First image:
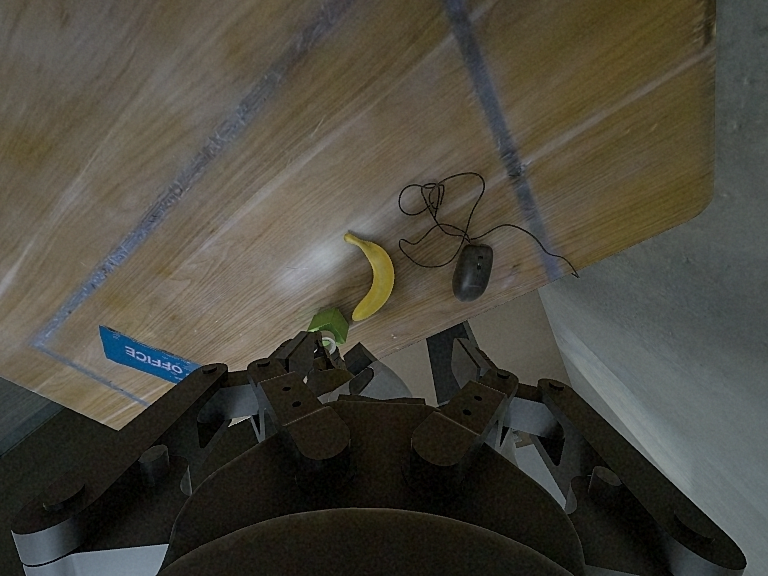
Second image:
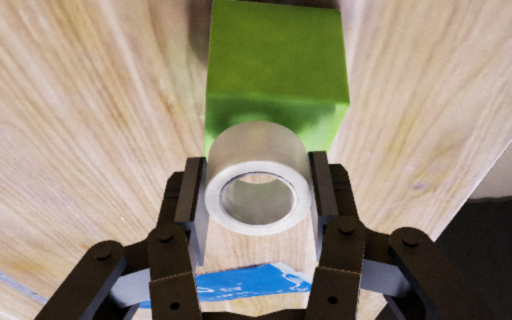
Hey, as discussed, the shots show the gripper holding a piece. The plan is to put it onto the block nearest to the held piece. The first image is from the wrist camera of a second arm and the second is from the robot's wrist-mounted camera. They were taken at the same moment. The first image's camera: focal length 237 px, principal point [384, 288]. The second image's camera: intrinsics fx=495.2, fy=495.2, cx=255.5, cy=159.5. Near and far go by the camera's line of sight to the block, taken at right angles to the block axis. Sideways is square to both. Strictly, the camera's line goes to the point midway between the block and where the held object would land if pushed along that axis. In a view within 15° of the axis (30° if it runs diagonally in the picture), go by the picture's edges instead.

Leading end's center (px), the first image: [324, 339]
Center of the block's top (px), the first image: [326, 337]
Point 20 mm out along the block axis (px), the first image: [323, 345]
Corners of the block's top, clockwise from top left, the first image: [305, 331], [330, 322], [345, 343], [321, 351]
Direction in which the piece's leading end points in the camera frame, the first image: [-0.27, -0.36, 0.89]
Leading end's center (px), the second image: [257, 159]
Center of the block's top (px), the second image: [270, 138]
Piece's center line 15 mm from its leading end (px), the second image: [257, 185]
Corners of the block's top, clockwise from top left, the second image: [205, 94], [352, 105], [320, 172], [203, 165]
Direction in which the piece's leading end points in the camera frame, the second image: [-0.01, -0.66, 0.75]
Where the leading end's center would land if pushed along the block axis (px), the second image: [257, 135]
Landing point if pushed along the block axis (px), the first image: [325, 335]
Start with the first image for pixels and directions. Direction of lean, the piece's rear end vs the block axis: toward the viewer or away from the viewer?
Toward
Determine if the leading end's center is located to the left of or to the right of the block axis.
Left
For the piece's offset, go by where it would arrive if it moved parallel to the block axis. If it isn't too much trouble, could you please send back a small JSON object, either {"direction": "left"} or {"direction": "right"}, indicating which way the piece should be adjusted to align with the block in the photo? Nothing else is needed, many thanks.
{"direction": "right"}
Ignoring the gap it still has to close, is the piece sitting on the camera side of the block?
Yes
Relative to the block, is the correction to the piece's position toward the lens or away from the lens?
Away from the lens
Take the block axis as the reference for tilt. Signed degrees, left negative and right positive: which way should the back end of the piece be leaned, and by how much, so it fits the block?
-12.6°
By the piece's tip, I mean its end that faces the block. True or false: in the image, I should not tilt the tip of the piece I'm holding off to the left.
True
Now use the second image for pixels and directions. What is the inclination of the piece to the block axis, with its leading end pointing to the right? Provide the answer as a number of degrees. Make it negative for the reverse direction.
-1.1
